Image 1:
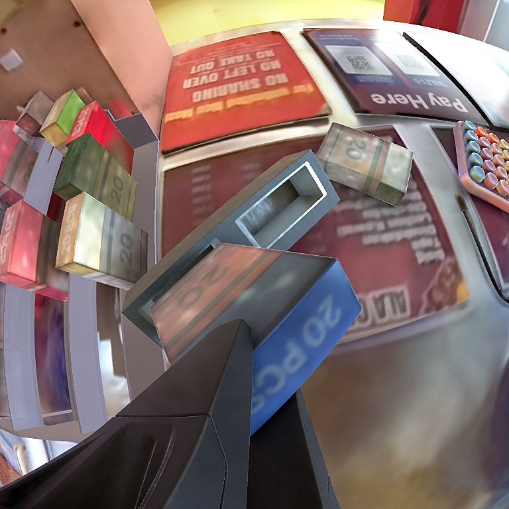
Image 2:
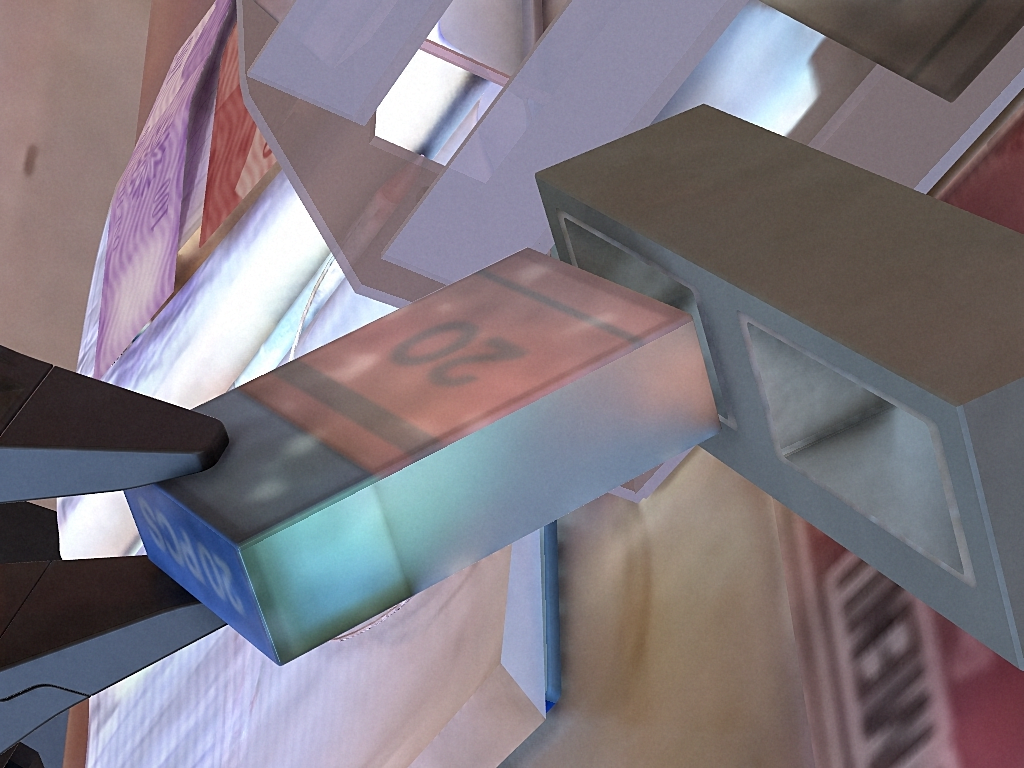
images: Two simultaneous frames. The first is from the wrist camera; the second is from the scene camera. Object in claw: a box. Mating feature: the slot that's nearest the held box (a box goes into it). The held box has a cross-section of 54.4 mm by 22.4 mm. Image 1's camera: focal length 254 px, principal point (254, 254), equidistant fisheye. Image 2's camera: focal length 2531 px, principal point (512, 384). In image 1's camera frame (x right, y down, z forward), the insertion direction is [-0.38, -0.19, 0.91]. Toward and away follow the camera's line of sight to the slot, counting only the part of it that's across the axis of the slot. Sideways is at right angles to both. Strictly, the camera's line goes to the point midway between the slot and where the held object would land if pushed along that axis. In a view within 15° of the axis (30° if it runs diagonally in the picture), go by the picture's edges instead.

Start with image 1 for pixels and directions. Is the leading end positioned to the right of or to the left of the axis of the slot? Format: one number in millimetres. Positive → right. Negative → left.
+4
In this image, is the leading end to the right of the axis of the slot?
yes
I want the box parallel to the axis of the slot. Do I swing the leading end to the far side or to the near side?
near side
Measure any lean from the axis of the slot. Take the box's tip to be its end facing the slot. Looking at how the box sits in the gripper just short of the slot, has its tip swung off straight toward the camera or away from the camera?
Its tip has swung 2° away from the camera.
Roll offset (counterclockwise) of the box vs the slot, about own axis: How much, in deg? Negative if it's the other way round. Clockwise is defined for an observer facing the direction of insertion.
-2
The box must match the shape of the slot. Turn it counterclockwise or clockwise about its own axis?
counterclockwise
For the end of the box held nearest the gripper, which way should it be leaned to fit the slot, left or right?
left
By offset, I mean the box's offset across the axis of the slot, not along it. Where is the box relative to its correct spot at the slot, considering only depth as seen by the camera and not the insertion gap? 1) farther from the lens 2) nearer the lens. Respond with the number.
2
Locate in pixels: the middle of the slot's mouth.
(190, 290)
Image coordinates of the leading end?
(198, 289)
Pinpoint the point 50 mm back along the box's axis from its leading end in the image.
(236, 317)
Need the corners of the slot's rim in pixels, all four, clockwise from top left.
(141, 308), (213, 242), (239, 272), (170, 335)
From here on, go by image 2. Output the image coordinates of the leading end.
(620, 335)
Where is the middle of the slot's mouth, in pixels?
(642, 314)
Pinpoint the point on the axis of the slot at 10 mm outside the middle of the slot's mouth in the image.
(591, 335)
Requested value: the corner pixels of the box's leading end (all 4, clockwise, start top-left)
(525, 245), (692, 313), (723, 433), (557, 354)
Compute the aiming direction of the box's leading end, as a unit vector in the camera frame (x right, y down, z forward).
[0.83, -0.42, 0.36]
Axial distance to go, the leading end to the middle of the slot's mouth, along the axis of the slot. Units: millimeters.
6 mm
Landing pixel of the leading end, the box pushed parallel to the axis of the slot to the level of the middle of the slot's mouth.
(652, 321)
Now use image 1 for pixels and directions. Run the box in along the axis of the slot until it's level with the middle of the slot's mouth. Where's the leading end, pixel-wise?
(196, 285)
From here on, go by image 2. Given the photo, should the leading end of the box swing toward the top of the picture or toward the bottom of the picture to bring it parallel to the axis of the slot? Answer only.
down
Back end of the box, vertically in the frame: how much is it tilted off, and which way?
3°, down
